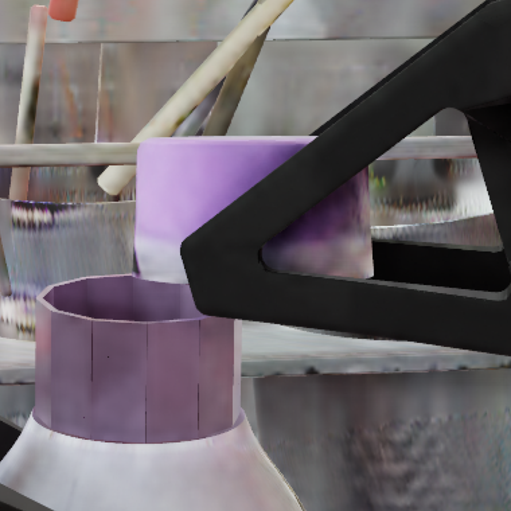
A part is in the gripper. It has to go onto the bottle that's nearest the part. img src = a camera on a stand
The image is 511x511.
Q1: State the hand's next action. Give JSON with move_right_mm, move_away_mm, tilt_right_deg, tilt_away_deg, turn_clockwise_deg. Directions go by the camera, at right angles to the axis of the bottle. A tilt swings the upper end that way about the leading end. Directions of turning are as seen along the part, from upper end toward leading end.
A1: {"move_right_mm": -23.0, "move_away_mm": 6.9, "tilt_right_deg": 1, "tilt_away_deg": -9, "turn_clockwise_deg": 0}
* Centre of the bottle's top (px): (139, 296)
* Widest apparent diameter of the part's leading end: 242 px
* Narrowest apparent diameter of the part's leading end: 20 px
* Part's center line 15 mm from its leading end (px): (252, 203)
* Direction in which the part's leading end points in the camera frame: [0.00, 1.00, 0.04]
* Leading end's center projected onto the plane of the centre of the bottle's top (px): (252, 306)
